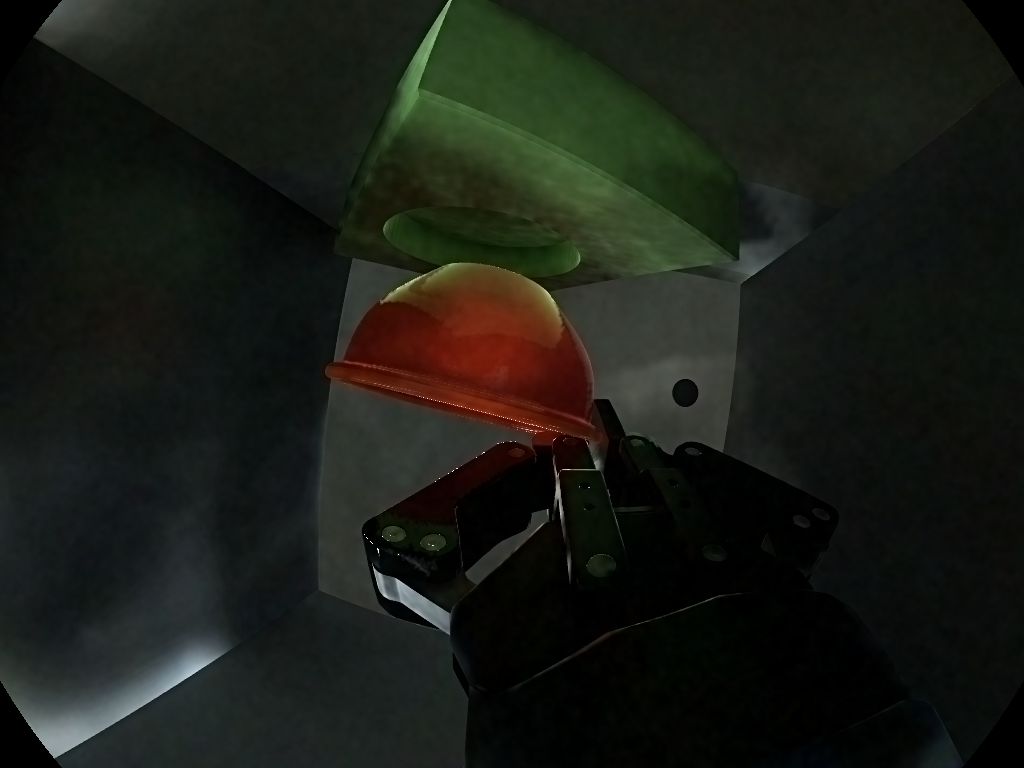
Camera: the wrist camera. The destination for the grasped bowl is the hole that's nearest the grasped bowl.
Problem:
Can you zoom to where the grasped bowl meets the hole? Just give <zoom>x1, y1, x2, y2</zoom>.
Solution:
<zoom>300, 80, 680, 460</zoom>
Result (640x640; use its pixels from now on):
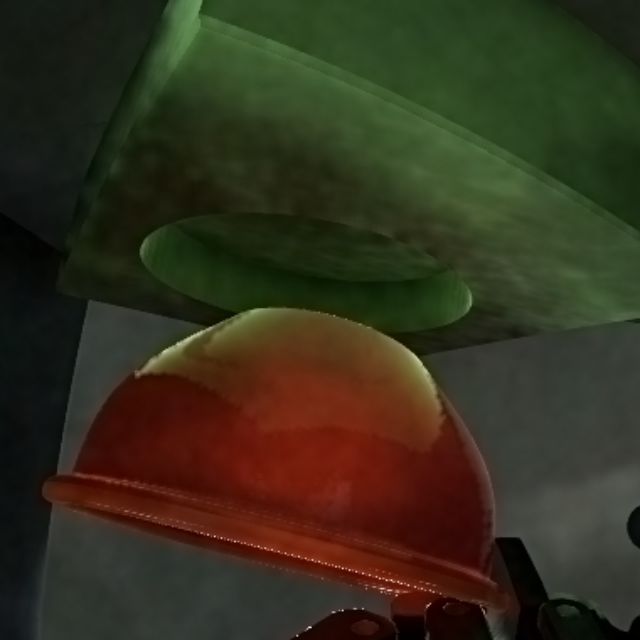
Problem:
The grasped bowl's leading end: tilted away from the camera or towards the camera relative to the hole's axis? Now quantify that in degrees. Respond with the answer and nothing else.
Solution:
Away, 7°
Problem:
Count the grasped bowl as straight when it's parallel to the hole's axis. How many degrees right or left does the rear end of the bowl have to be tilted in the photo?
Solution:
6° right.
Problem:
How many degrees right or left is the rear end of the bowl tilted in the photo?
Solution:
6° left.
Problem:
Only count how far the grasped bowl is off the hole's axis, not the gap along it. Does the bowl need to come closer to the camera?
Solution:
Yes.
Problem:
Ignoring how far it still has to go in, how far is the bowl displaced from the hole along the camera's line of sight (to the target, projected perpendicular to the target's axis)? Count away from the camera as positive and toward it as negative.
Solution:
+5.0 mm
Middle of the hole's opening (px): (304, 284)
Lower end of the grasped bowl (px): (325, 351)
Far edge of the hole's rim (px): (300, 326)
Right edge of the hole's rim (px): (466, 313)
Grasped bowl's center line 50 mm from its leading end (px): (274, 551)
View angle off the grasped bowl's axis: 70°
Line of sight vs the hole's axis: 72°
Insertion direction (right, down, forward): [0.15, -0.99, 0.00]
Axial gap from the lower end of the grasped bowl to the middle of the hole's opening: 14.8 mm
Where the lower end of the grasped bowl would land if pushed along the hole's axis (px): (335, 295)
